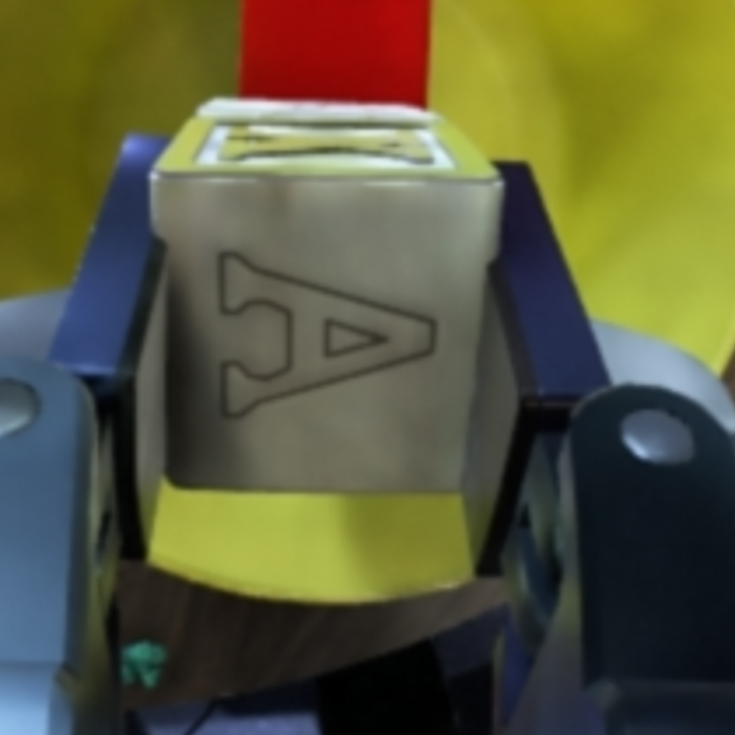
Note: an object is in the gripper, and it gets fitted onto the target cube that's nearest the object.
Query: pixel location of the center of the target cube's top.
(317, 233)
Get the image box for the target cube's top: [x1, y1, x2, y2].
[189, 107, 448, 352]
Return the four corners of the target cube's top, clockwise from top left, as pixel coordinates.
(194, 107), (448, 117), (433, 352), (189, 346)
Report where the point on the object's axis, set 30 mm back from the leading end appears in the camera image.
(324, 352)
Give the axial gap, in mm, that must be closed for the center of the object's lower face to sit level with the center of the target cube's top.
Hard to tell from nearly end-on: probably 3 to 15 mm. A side view would help.
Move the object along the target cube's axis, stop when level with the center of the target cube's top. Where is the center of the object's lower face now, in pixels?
(317, 237)
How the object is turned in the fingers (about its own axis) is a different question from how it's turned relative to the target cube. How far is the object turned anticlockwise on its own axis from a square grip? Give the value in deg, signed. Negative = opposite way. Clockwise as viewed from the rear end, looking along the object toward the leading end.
3
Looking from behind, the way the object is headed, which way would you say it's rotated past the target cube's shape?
Counterclockwise.
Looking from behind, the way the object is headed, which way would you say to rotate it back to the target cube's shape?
Clockwise.
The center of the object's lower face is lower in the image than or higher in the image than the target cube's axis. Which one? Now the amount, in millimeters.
Lower, 0.4 mm
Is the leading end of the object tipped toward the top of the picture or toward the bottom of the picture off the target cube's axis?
Up
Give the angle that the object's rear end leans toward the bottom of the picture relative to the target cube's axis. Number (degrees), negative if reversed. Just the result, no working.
7
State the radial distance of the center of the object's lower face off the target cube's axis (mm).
0.4 mm
